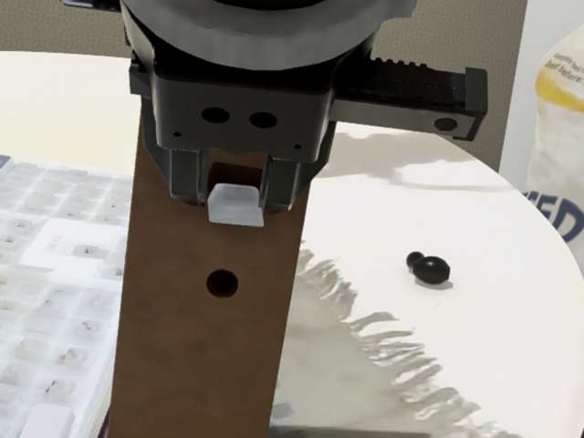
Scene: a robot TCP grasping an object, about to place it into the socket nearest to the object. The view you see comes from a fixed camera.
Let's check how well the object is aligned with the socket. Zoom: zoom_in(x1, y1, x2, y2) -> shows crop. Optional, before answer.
zoom_in(160, 120, 290, 250)
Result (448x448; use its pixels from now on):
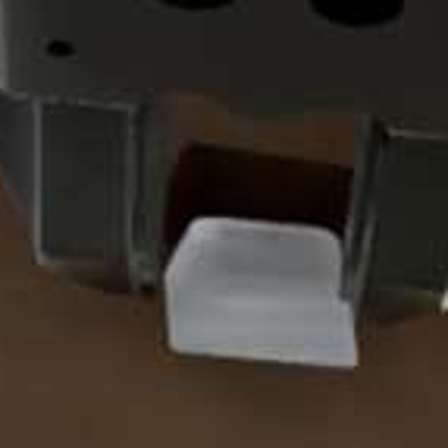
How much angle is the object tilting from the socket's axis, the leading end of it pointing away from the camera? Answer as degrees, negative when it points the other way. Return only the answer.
-3
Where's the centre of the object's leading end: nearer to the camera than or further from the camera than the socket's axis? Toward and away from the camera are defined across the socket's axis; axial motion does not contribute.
Further
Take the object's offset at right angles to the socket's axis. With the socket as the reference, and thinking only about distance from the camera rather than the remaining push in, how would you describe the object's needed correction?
Closer to the camera
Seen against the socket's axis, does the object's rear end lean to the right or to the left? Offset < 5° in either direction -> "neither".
Right
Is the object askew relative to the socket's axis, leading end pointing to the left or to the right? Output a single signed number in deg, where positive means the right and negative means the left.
-9
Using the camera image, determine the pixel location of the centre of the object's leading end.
(258, 247)
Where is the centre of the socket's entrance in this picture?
(265, 208)
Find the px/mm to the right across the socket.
11.0
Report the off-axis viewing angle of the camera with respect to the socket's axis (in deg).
20°
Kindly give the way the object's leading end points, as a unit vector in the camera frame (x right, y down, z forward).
[-0.11, -0.45, 0.89]
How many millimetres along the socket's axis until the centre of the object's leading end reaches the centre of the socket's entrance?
8 mm
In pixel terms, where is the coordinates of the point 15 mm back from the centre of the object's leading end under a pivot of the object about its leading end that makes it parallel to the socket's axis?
(244, 308)
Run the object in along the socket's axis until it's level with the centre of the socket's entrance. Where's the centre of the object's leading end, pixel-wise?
(266, 215)
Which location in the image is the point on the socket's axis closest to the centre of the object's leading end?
(258, 240)
